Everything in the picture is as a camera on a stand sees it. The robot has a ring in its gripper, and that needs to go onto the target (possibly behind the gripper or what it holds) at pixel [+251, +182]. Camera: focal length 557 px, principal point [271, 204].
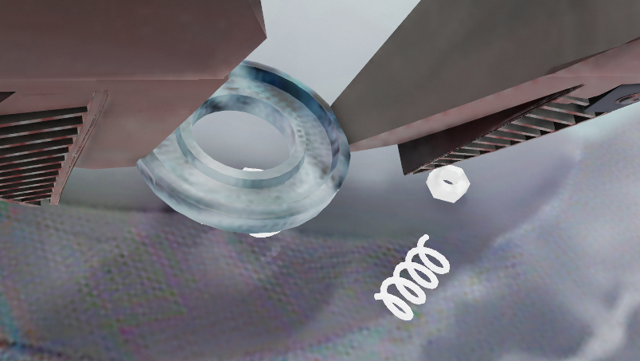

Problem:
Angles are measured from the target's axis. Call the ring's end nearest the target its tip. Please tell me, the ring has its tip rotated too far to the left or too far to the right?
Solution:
Too far to the left.
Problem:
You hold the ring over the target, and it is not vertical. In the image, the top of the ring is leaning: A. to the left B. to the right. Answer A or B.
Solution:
B
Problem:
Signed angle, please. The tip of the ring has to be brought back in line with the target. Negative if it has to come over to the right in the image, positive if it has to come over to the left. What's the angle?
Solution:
-11°
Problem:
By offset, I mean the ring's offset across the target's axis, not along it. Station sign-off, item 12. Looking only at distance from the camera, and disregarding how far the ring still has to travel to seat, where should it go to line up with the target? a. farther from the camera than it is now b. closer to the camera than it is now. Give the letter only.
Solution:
b
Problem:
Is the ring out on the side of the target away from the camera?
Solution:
Yes
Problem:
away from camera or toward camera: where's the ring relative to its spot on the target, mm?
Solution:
away from camera, 4.4 mm
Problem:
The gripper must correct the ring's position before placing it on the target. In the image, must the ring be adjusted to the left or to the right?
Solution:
To the right
